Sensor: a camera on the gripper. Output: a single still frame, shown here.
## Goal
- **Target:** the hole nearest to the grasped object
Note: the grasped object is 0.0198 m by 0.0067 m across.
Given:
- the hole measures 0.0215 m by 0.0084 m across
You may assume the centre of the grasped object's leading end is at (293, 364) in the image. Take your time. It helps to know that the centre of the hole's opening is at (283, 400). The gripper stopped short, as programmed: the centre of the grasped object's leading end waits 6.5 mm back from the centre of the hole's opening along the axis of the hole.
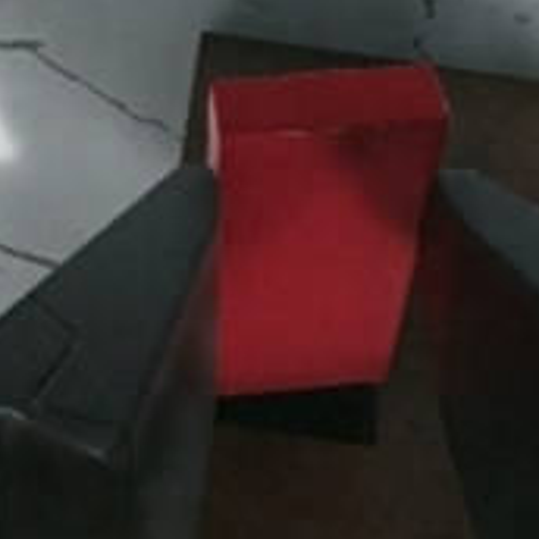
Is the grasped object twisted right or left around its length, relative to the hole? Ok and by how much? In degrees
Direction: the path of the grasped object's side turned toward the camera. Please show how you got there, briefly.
Across its leading end, its midline runs from (205, 372) to (380, 356)
Matched to the hole, that would run from (205, 354) to (382, 374)
So it's rolled about 13° right
Answer: 13 deg right
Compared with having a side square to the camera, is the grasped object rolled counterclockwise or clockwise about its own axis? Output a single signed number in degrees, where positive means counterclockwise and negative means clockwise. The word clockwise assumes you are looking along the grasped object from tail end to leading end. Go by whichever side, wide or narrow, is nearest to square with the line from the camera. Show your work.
Across its leading end, its midline runs from (205, 372) to (380, 356)
Square to the camera, that would run from (206, 350) to (382, 378)
So it's rolled about 17° counterclockwise
Answer: 17
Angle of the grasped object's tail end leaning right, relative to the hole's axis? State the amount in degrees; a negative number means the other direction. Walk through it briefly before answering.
Leading end at (293, 364)
30 mm back along its center line: (315, 197)
If it were straight, that would be at (344, 186)
The difference has a component of 24.9 px left
At about 10.81 px/mm, that's 24.9 / 10.81 = 2.3 mm
Its tail end leans asin(2.3 / 30) = 4° that way, so its leading end points right
Answer: -4
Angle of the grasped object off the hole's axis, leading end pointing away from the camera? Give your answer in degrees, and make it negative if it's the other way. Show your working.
If it were straight, the grasped object would be seen about 35° from end-on
It's seen about 31° from end-on
Its tail end leans 35 - 31 = 4° closer to the camera, so its leading end points farther from the camera
Answer: 4
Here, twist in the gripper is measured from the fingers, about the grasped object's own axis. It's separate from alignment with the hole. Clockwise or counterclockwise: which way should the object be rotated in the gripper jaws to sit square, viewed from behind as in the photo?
Clockwise
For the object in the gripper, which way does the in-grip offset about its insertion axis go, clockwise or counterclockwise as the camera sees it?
counterclockwise
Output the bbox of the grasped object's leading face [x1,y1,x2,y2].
[202, 330, 387, 399]
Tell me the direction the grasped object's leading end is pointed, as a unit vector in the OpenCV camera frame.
[0.03, 0.67, 0.74]
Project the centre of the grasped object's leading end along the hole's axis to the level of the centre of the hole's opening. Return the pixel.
(284, 396)
